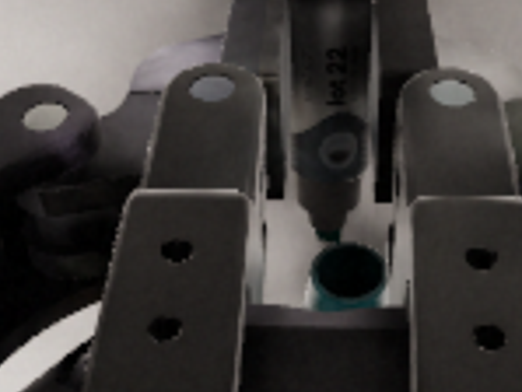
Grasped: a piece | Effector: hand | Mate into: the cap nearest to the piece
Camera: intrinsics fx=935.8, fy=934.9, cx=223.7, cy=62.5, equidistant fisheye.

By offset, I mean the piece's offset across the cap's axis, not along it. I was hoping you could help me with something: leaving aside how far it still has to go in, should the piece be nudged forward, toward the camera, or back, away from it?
back

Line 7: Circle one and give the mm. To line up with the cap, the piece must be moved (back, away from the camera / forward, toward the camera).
Back, away from the camera, 2.0 mm

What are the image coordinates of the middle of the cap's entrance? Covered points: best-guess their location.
x=349, y=271

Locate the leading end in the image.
x=331, y=238

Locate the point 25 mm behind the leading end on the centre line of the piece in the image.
x=333, y=145

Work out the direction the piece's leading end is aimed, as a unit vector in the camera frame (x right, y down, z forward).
[0.06, 0.77, 0.63]

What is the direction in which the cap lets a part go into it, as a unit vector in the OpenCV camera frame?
[0.05, 0.78, 0.62]

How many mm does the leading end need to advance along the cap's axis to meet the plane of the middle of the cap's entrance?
12.4 mm

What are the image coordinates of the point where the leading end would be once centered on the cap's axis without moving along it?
x=352, y=231

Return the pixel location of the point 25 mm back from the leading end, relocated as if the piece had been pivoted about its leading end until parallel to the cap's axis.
x=335, y=143

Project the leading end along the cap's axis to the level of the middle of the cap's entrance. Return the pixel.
x=329, y=278
